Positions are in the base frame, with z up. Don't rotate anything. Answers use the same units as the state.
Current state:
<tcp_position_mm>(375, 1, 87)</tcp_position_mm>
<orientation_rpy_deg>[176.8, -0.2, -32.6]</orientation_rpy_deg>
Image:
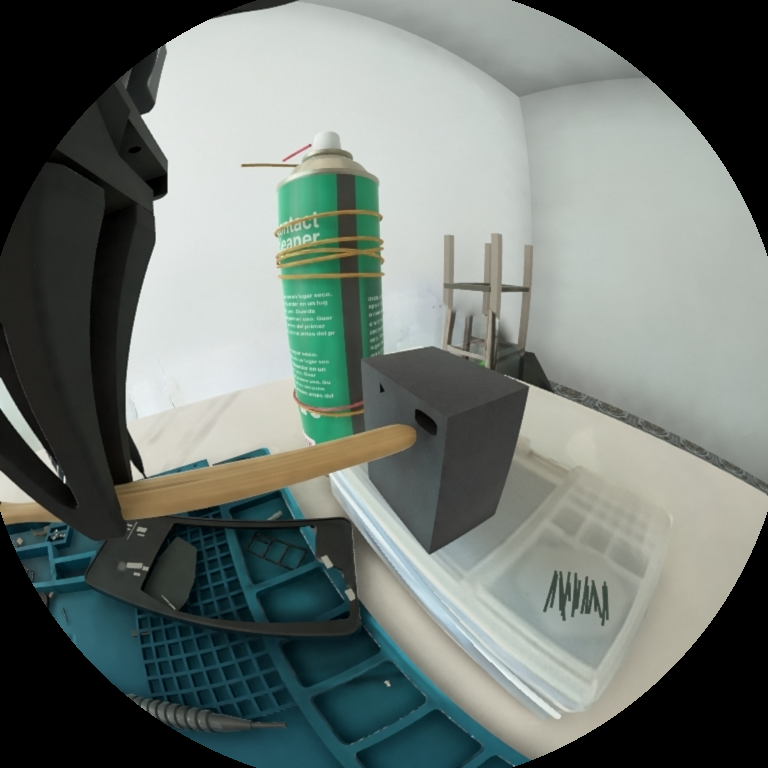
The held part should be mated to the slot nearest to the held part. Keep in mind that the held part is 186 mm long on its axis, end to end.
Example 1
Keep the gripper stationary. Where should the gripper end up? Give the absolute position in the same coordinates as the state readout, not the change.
(375, 1, 87)
